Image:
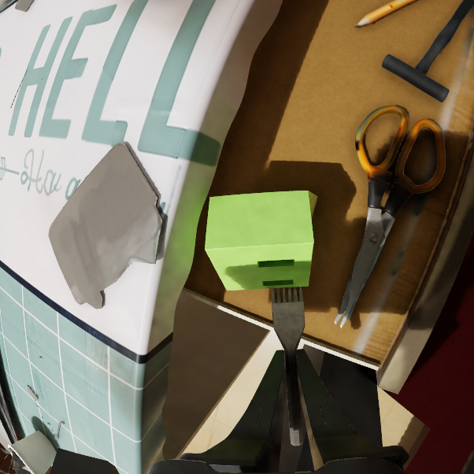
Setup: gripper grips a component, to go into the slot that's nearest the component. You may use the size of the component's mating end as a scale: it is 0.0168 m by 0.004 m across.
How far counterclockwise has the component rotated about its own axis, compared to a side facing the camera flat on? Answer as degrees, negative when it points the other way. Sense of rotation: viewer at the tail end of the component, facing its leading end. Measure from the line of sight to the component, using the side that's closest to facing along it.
-3

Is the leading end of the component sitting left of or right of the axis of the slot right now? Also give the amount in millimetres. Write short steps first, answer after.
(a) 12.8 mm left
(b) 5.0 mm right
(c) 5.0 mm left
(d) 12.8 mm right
Leading end at (286, 287), slot at (276, 263)
Gap along the axis ≈ 14.6 mm
Pushed straight in, it lands at (285, 262)
Its miss has a component of 9.2 px right
Scale that way ≈ 1.83 px/mm
Offset = 9.2 / 1.83 = 5.0 mm
Answer: b

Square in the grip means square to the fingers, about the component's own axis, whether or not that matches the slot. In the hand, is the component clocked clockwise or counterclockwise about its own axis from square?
clockwise

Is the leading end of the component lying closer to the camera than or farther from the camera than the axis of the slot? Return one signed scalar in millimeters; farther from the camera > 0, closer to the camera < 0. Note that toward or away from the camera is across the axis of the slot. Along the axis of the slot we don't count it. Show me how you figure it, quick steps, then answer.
Leading end at (286, 287), slot at (276, 263)
Gap along the axis ≈ 14.6 mm
Pushed straight in, it lands at (285, 262)
Its miss has a component of 0.5 px closer to the camera
Scale that way ≈ 0.82 px/mm
Offset = 0.5 / 0.82 = 0.6 mm
Answer: -0.6

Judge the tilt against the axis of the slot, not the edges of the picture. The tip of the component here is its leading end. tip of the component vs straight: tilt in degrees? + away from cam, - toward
-18°

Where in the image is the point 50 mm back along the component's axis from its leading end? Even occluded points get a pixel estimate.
(292, 380)

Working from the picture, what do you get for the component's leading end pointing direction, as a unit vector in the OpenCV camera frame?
[-0.06, -0.99, 0.08]

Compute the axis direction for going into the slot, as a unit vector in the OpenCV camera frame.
[-0.06, -0.92, 0.39]

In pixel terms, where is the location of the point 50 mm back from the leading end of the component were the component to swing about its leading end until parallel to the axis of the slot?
(292, 383)
